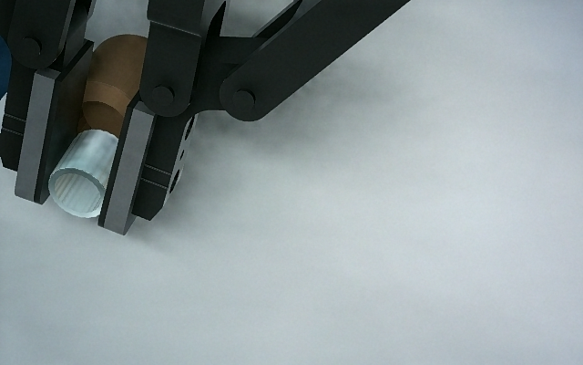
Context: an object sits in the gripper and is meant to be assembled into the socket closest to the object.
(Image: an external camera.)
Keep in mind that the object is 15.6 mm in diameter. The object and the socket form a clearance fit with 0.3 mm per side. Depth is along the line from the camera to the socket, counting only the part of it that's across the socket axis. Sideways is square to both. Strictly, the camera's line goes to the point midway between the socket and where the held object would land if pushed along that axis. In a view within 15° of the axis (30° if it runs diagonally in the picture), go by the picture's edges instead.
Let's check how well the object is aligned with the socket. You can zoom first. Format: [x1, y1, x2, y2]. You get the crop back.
[30, 70, 200, 240]
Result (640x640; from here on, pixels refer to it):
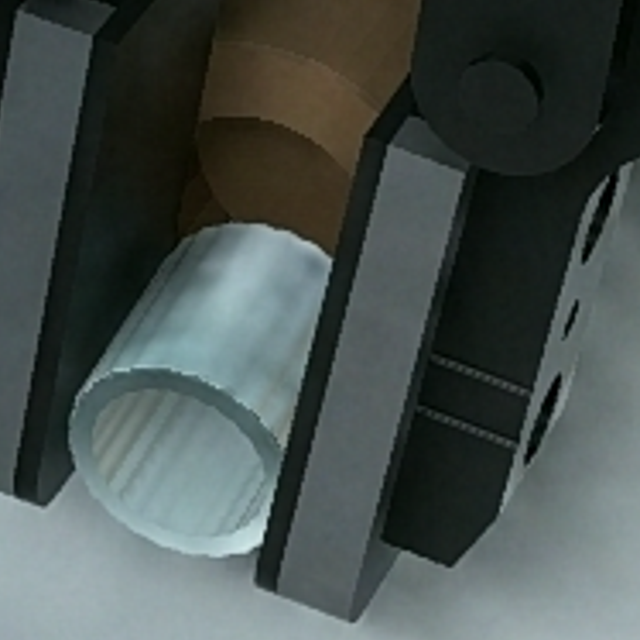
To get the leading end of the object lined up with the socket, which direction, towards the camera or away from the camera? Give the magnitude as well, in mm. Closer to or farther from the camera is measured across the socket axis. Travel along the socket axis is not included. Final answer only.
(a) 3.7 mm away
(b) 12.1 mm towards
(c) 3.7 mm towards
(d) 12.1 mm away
c
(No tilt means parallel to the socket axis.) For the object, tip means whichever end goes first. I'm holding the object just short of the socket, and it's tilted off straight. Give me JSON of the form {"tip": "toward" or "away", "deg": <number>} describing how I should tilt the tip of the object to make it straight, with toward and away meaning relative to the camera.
{"tip": "away", "deg": 7.4}
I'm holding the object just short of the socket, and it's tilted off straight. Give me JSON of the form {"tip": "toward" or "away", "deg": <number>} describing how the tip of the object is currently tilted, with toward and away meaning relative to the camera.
{"tip": "toward", "deg": 7.4}
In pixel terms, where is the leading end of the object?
(272, 312)
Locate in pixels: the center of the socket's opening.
(258, 225)
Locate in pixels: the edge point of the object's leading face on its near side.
(324, 243)
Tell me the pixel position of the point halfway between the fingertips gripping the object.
(216, 394)
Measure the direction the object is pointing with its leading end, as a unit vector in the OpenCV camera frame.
[0.28, -0.60, 0.75]
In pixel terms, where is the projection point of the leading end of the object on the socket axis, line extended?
(248, 239)
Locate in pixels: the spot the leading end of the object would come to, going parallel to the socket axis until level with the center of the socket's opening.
(282, 298)
